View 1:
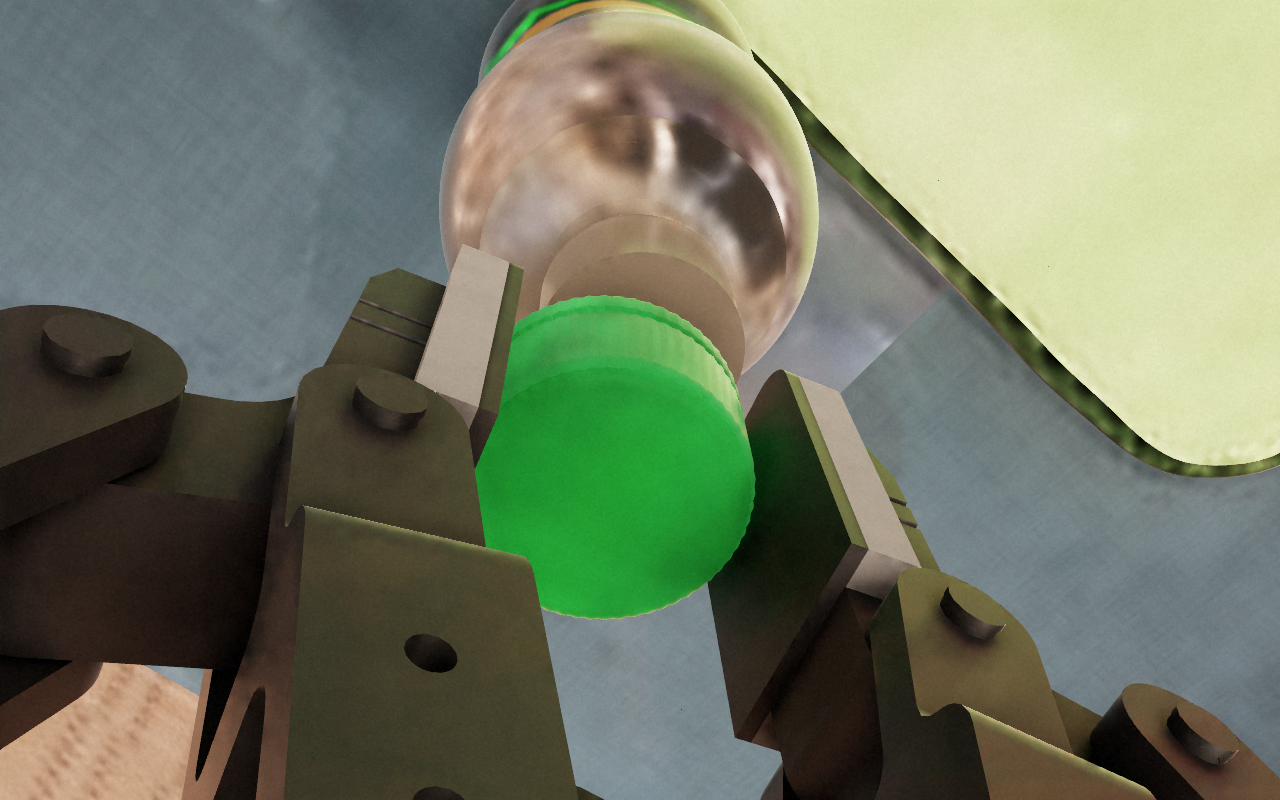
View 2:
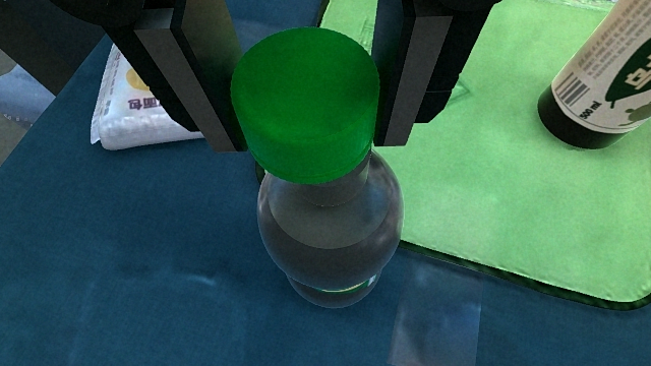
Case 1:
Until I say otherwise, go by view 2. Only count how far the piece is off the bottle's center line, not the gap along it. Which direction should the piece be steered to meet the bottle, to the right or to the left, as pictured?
It should be steered to the right.
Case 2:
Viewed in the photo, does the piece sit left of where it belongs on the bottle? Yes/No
Yes
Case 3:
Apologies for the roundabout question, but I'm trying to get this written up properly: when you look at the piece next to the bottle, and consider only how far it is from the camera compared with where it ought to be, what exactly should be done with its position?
Move it farther from the camera
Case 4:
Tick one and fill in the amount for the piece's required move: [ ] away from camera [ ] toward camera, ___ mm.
Away from camera, 3.5 mm
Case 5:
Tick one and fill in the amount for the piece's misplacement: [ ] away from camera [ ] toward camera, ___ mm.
Toward camera, 3.5 mm
